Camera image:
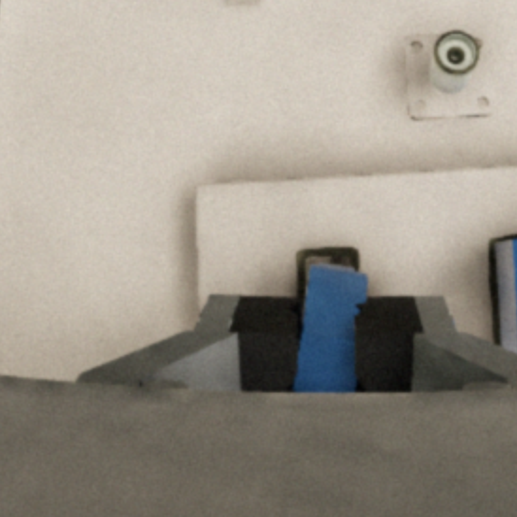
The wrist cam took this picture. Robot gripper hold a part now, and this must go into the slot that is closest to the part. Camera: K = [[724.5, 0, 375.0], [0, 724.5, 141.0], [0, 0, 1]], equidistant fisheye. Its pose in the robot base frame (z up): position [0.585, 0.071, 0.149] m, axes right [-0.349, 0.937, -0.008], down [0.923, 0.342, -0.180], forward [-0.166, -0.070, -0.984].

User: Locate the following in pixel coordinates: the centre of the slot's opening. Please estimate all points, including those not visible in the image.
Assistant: (330, 311)
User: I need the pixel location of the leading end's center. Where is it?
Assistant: (328, 313)
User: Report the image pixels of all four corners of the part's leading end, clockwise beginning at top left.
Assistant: (318, 261), (355, 267), (337, 363), (302, 358)
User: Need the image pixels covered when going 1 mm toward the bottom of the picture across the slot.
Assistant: 5.4
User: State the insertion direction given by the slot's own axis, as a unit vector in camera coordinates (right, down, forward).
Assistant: [0.01, 0.18, 0.98]
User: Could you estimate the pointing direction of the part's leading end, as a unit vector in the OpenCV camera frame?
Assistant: [-0.06, -0.07, 1.00]
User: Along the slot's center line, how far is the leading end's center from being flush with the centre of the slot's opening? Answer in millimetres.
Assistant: Hard to tell when looking along the axis: about 0 to 9 mm. A look from the side would settle it.
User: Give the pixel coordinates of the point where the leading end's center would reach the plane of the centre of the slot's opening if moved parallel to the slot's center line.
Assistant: (329, 312)
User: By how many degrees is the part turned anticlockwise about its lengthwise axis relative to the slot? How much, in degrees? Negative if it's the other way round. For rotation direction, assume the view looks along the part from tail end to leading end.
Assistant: -13
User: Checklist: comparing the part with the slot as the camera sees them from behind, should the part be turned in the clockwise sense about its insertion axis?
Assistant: No
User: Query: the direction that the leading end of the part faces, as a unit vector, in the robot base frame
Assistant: [-0.21, -0.15, -0.97]
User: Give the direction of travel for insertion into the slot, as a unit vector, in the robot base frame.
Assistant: [0.00, 0.00, -1.00]
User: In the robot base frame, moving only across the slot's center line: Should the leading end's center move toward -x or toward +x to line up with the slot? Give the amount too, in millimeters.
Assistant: 0.2 mm -x
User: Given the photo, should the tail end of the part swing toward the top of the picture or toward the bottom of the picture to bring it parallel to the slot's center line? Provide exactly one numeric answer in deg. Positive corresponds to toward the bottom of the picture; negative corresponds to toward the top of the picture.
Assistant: -14
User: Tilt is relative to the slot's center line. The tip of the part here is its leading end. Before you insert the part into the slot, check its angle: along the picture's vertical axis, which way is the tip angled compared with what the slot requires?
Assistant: Up
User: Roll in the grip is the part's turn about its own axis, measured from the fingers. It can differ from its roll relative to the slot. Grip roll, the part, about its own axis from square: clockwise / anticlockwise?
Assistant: Clockwise
